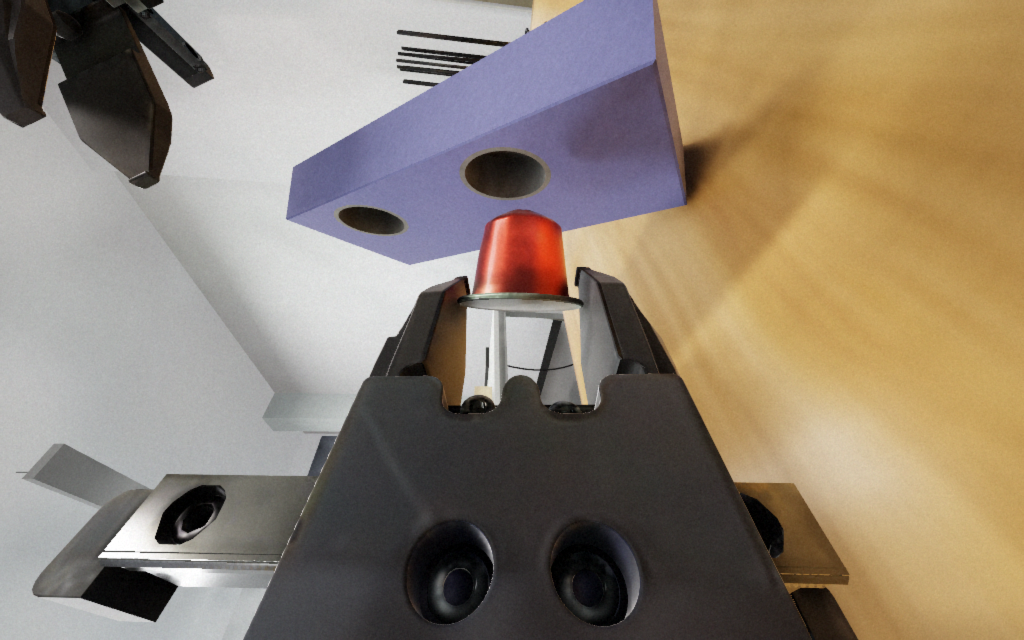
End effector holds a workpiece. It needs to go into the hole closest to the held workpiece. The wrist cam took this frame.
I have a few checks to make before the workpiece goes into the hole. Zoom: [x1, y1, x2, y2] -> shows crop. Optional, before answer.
[420, 80, 760, 420]
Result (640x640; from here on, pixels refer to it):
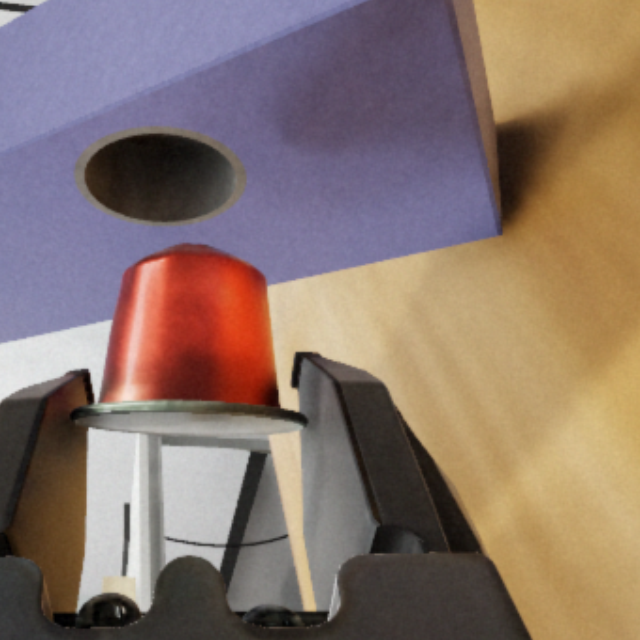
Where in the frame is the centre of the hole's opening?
[160, 182]
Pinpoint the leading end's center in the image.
[193, 256]
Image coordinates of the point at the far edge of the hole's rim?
[161, 221]
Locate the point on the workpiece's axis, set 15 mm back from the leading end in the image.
[190, 348]
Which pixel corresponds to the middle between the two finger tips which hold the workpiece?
[192, 377]
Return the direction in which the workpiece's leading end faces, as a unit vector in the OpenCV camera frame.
[0.03, -1.00, 0.06]
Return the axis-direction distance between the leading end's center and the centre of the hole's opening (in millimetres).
20
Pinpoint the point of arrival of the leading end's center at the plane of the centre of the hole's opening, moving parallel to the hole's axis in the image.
[194, 145]
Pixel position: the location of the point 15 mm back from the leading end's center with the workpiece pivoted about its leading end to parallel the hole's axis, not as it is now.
[191, 346]
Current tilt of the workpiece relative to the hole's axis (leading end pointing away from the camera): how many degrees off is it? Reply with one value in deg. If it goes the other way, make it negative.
-6
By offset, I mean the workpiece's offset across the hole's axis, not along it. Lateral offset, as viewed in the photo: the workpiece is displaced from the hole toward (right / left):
Right
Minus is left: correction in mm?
-6 mm
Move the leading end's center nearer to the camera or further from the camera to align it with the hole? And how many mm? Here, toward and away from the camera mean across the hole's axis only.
11 mm further
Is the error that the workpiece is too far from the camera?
No
